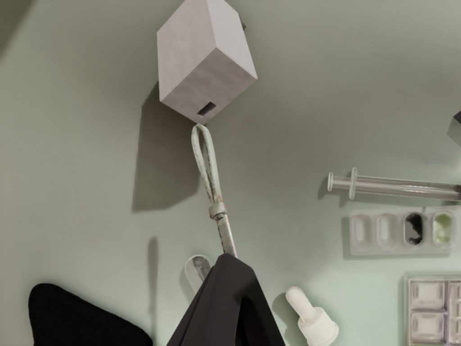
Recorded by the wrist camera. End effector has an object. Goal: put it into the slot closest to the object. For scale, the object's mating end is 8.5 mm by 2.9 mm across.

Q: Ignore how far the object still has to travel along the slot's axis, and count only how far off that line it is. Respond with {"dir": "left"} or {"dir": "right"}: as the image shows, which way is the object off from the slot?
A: {"dir": "left"}
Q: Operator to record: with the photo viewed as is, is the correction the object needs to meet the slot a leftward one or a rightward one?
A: Rightward
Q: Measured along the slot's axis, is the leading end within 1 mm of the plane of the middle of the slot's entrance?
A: No
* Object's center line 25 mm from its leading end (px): (210, 175)
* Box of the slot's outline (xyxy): [196, 101, 216, 117]
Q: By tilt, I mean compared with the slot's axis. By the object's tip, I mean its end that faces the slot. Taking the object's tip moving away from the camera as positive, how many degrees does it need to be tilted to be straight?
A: 8°
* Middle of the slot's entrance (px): (206, 109)
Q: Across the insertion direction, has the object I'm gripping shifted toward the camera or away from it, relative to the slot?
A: It has shifted toward the camera.
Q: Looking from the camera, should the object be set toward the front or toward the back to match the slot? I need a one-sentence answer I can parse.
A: It should be set toward the back.
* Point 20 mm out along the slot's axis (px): (211, 140)
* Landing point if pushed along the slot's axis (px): (194, 101)
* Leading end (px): (198, 126)
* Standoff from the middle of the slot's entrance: 1.61 cm
